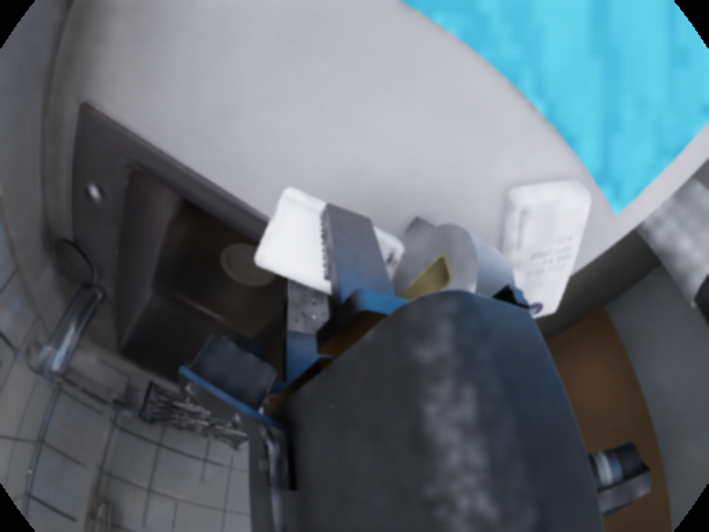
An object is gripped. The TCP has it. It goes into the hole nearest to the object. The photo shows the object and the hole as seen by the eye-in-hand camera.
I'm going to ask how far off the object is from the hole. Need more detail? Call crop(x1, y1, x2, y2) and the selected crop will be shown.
crop(240, 120, 550, 430)
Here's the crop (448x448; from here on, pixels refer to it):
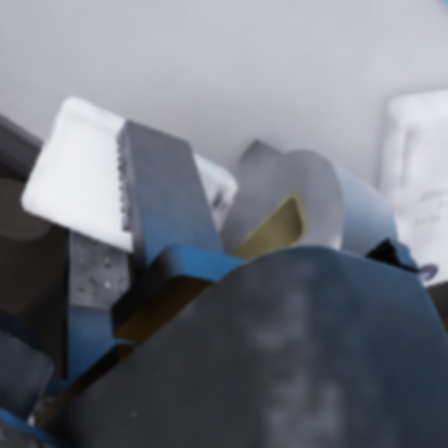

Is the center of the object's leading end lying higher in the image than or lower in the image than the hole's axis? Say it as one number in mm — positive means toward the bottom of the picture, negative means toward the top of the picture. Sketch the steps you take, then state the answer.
Leading end at (210, 222), hole at (263, 245)
Gap along the axis ≈ 25.7 mm
Pushed straight in, it lands at (261, 244)
Its miss has a component of 0.4 px toward the top of the picture
Scale that way ≈ 2.42 px/mm
Offset = 0.4 / 2.42 = 0.2 mm
=> -0.2

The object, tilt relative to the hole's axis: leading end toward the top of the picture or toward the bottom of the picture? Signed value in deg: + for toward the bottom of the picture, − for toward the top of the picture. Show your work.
Leading end at (210, 222)
50 mm back along its center line: (92, 170)
If it were straight, that would be at (91, 172)
The difference has a component of 2.7 px toward the top of the picture
At about 2.83 px/mm, that's 2.7 / 2.83 = 1.0 mm
Its back end leans asin(1.0 / 50) = 1° that way, so its leading end points toward the bottom of the picture
=> 1

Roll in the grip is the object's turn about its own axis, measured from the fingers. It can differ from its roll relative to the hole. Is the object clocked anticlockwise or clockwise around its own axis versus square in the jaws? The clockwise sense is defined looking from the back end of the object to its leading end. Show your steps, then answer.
Across its leading end, its midline runs from (186, 264) to (235, 178)
Square in the fingers, that would run from (183, 250) to (240, 190)
So it's rolled about 25° anticlockwise
=> Anticlockwise

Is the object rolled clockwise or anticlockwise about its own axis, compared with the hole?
Anticlockwise

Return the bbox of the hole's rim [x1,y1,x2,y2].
[231, 193, 304, 293]

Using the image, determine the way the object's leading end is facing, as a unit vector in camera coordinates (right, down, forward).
[0.87, 0.38, 0.32]

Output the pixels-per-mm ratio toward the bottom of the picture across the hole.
2.4
